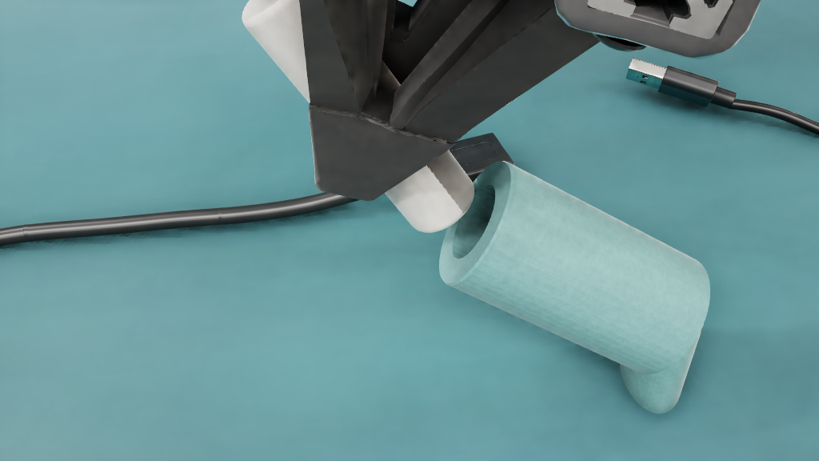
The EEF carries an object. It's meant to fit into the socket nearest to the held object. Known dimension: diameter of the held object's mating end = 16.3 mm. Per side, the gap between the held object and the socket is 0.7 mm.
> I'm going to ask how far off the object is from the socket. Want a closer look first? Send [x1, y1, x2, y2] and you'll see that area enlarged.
[350, 120, 530, 300]
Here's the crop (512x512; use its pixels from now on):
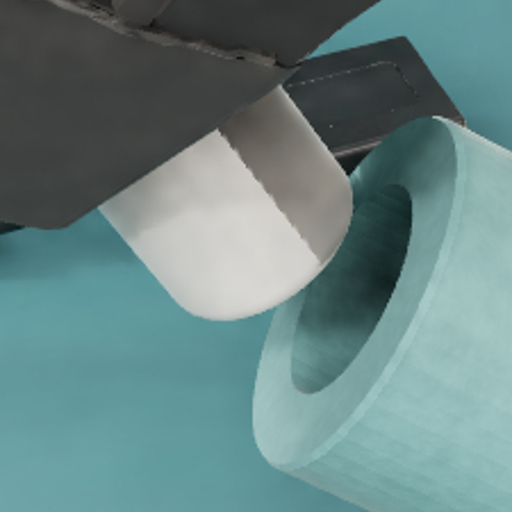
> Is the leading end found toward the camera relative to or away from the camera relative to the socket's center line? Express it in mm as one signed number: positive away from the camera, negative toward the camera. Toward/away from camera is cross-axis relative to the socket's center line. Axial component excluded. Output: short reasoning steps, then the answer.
Leading end at (271, 250), socket at (349, 288)
Gap along the axis ≈ 6.9 mm
Pushed straight in, it lands at (347, 288)
Its miss has a component of 2.0 px away from the camera
Scale that way ≈ 4.4 px/mm
Offset = 2.0 / 4.4 = 0.5 mm
Final answer: 0.5
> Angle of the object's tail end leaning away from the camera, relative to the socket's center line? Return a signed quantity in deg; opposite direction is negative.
-18
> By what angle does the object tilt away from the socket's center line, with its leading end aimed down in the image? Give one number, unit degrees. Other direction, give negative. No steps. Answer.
22
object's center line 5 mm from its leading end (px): (236, 206)
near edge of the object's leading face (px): (319, 287)
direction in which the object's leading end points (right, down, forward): [0.54, 0.65, 0.54]
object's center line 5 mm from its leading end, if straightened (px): (214, 223)
